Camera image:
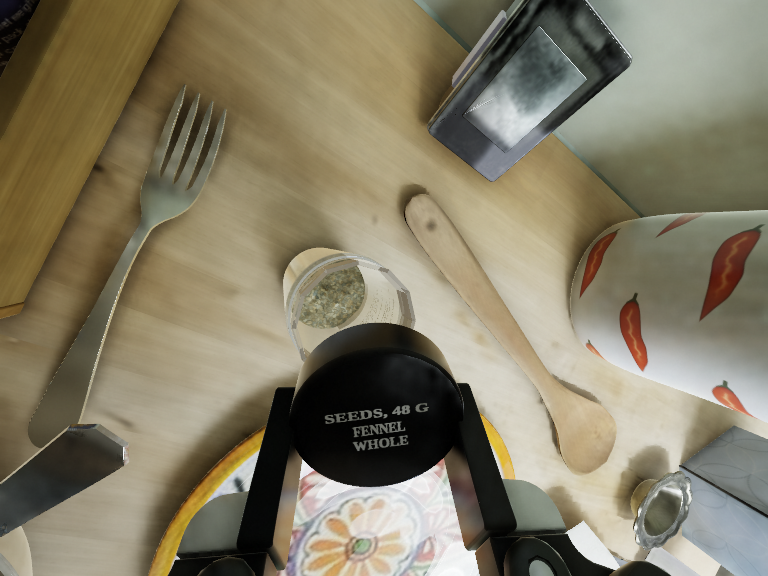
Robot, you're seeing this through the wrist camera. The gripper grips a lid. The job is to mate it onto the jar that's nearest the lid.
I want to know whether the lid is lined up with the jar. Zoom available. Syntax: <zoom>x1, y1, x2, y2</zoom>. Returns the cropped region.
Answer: <zoom>190, 216, 550, 576</zoom>
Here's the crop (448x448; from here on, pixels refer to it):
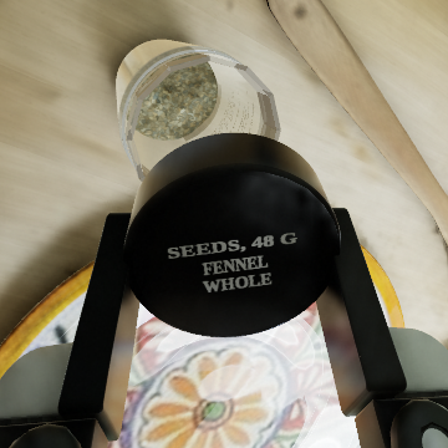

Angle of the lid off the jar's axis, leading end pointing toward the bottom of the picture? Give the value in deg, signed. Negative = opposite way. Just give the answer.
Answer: -11

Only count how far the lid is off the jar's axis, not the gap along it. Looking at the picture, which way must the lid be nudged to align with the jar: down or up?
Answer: Up

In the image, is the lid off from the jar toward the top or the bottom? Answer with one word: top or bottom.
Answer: bottom

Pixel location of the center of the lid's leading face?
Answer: (230,218)

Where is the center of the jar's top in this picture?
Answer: (208,134)

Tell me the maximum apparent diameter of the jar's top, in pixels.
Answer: 157 px

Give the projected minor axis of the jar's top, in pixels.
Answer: 144 px

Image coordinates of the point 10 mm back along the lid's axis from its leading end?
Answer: (233,248)

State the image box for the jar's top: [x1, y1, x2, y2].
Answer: [128, 57, 279, 208]

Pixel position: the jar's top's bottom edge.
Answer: (209,207)

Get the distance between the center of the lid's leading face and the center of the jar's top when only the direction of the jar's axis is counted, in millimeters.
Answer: 11 mm

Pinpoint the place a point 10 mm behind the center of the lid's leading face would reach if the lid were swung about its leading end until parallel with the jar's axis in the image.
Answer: (244,239)

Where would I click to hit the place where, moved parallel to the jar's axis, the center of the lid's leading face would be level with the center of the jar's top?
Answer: (219,199)
